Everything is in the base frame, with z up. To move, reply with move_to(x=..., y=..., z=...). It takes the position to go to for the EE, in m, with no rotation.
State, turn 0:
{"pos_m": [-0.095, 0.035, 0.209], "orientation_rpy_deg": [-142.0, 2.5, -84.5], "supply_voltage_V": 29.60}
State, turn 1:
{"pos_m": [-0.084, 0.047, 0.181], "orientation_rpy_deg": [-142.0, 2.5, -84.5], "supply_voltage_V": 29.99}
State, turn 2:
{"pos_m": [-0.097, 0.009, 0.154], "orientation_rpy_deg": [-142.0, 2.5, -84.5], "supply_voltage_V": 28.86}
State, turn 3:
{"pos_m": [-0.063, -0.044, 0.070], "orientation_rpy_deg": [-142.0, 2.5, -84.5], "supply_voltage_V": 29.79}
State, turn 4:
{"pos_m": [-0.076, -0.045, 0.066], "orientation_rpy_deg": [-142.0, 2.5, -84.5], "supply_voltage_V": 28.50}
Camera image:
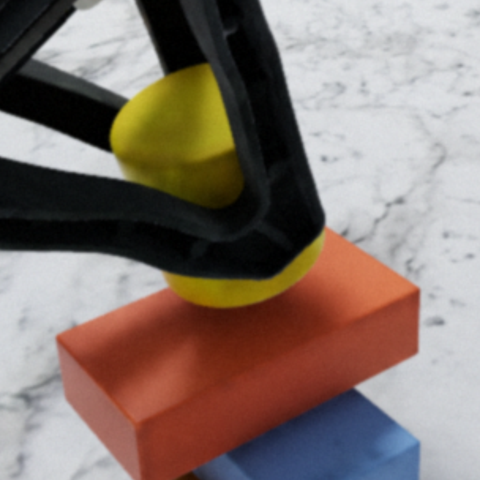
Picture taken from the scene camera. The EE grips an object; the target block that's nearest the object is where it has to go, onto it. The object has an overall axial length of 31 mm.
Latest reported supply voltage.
28.50 V
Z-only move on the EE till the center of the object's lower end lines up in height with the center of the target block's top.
move_to(x=-0.076, y=-0.045, z=0.056)
